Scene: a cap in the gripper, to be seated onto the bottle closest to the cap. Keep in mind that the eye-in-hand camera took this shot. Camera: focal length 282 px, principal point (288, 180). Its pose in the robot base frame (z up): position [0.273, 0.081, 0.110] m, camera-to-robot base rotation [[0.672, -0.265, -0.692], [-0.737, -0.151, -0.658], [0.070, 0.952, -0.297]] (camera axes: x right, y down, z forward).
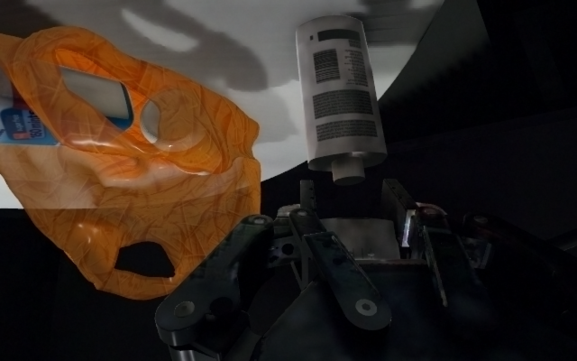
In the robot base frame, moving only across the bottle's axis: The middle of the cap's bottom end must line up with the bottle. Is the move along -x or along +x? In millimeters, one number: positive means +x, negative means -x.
2
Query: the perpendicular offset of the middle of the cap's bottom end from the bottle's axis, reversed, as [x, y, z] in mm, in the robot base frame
[2.2, -1.4, 0.0]
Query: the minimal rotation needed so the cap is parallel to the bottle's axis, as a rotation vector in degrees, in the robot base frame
[9, -2, 0]
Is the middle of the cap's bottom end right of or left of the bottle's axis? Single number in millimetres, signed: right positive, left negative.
-3
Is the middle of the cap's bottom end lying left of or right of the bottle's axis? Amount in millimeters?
Left, 3 mm
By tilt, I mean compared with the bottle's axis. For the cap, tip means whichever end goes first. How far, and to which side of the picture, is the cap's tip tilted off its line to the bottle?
3° to the right
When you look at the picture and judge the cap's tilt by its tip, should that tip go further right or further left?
The tip should go further left.
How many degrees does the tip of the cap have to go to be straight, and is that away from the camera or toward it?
9°, toward the camera
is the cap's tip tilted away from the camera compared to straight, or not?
yes
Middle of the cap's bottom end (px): (350, 225)
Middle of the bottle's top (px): (349, 181)
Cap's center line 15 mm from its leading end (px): (352, 252)
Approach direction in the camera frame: [-0.07, -0.95, 0.30]
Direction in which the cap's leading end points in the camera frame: [0.02, -0.91, 0.42]
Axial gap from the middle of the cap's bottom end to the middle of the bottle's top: 25 mm
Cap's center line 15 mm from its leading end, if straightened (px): (354, 253)
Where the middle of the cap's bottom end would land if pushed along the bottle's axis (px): (344, 181)
